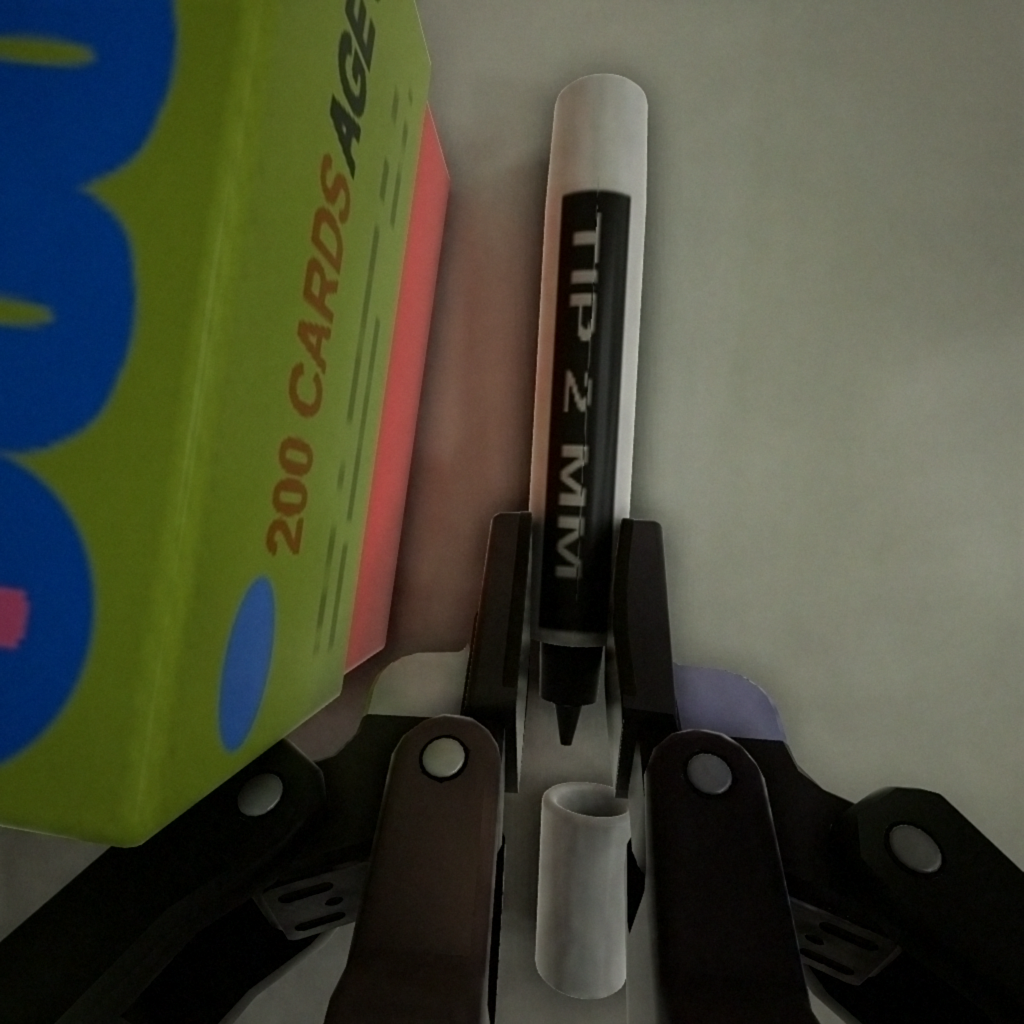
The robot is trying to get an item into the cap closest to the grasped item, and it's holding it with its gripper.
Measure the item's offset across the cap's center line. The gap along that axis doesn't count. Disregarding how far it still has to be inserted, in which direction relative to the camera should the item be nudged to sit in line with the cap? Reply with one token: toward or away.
toward
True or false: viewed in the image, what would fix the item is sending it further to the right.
True
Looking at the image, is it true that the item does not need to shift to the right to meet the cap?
No
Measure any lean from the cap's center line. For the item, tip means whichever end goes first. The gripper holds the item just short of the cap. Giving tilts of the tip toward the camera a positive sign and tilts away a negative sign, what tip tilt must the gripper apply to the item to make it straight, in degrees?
+2°
